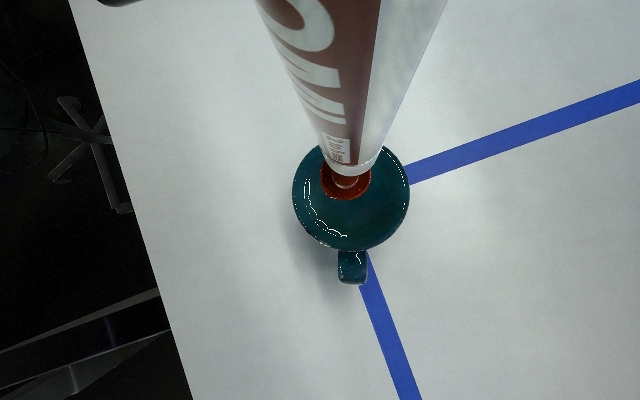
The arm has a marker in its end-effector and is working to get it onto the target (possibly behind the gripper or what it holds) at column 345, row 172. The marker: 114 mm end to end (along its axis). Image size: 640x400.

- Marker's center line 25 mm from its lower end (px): (350, 122)
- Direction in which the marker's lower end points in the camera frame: [0.12, 0.05, 0.99]
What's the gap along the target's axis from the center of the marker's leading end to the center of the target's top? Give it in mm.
Hard to tell when looking along the axis: probably 0 to 4 mm. A look from the side would help.
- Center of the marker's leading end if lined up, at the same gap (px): (345, 171)
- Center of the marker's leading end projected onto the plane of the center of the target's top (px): (350, 150)
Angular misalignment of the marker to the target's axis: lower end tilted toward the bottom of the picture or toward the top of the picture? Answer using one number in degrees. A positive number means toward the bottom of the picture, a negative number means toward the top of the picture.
0.9
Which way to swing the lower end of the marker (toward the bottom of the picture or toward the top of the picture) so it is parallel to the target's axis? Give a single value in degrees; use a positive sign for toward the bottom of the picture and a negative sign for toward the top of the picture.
-0.9
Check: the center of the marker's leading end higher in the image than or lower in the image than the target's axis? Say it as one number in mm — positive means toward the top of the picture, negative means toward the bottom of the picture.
7.2
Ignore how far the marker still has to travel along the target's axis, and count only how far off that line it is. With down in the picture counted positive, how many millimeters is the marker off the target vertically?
-7.2 mm
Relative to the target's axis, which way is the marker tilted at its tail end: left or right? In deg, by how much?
Left, 0.9°
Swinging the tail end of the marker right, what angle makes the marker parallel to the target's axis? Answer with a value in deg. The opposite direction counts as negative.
0.9
